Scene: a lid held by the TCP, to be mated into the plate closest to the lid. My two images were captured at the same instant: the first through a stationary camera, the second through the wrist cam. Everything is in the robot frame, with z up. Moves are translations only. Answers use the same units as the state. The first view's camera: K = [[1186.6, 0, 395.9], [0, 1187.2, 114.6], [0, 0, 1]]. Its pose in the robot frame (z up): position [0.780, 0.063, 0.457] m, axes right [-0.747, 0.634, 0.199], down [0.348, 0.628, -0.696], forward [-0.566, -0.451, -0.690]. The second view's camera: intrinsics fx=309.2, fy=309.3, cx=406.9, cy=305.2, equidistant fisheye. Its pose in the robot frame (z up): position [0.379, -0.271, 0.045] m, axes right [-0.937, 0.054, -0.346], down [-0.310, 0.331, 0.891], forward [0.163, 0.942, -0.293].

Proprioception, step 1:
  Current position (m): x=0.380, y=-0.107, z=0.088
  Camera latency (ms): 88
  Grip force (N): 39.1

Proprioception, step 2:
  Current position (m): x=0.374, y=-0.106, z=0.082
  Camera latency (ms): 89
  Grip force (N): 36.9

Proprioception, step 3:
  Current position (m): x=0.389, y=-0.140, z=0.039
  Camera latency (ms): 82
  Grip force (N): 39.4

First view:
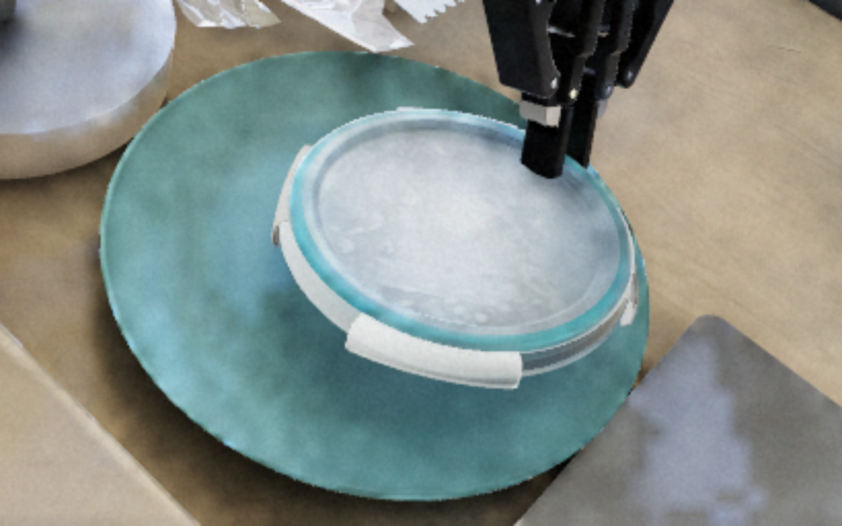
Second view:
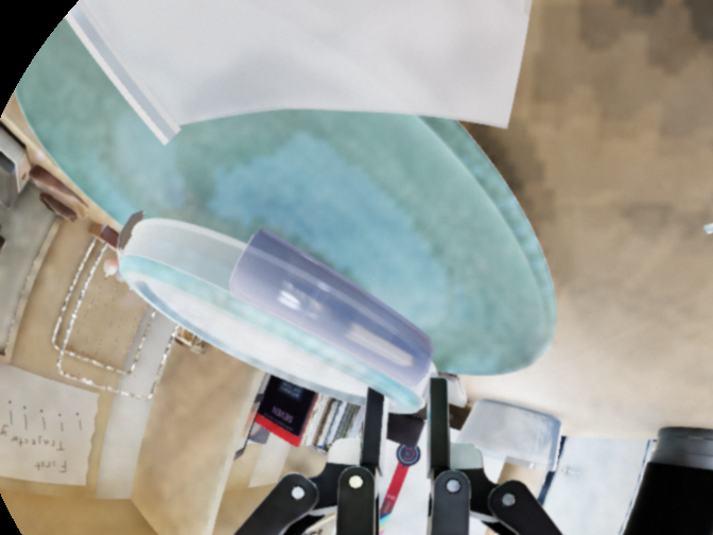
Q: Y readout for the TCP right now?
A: -0.140 m
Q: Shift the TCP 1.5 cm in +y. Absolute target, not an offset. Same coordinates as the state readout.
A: x=0.389, y=-0.125, z=0.039
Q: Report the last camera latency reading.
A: 82 ms
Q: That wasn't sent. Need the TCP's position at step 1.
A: x=0.380, y=-0.107, z=0.088
